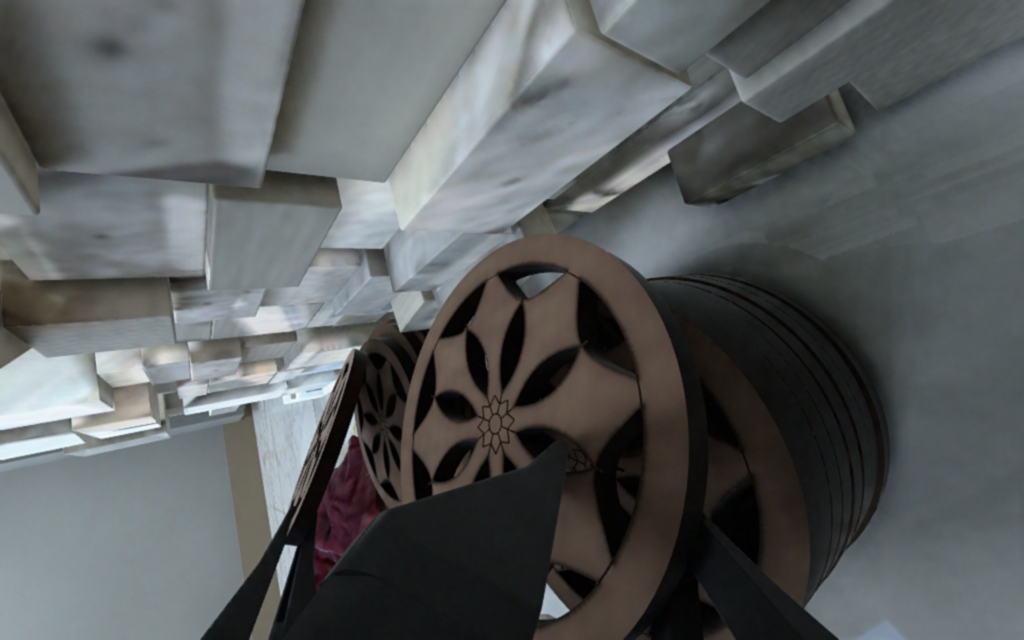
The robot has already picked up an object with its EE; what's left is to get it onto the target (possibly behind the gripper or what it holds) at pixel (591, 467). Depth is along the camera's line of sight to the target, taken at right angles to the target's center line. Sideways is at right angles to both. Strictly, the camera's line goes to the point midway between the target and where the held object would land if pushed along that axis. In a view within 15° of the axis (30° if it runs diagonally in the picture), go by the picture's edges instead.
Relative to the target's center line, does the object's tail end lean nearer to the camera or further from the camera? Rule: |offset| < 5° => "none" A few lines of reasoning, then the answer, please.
Leading end at (516, 425)
10 mm back along its center line: (494, 423)
If it were straight, that would be at (493, 433)
The difference has a component of 2.6 px nearer to the camera
At about 1.65 px/mm, that's 2.6 / 1.65 = 1.6 mm
Its tail end leans asin(1.6 / 10) = 9° that way, so its leading end points further from the camera
Answer: nearer
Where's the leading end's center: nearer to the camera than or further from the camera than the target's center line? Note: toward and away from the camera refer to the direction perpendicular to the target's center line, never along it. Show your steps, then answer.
Leading end at (516, 425), target at (591, 467)
Gap along the axis ≈ 23.8 mm
Pushed straight on, it lands at (562, 409)
Its miss has a component of 4.0 px further from the camera
Scale that way ≈ 1.8 px/mm
Offset = 4.0 / 1.8 = 2.2 mm
Answer: further
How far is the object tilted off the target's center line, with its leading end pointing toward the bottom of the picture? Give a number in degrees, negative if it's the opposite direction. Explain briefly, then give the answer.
Leading end at (516, 425)
10 mm back along its center line: (494, 423)
If it were straight, that would be at (493, 433)
The difference has a component of 8.4 px toward the top of the picture
At about 3.0 px/mm, that's 8.4 / 3.0 = 2.8 mm
Its tail end leans asin(2.8 / 10) = 16° that way, so its leading end points toward the bottom of the picture
Answer: 16
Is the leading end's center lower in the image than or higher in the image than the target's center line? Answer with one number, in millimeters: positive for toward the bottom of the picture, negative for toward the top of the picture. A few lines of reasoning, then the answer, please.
Leading end at (516, 425), target at (591, 467)
Gap along the axis ≈ 23.8 mm
Pushed straight on, it lands at (562, 409)
Its miss has a component of 64.4 px toward the top of the picture
Scale that way ≈ 2.75 px/mm
Offset = 64.4 / 2.75 = 23.4 mm
Answer: -23.4
